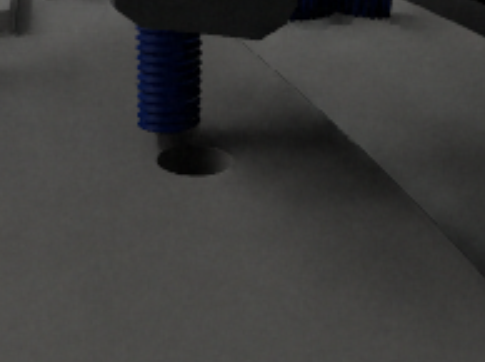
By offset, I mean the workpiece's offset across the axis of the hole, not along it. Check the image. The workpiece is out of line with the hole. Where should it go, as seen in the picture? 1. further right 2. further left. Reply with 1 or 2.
1
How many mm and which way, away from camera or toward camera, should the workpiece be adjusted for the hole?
7 mm toward the camera.
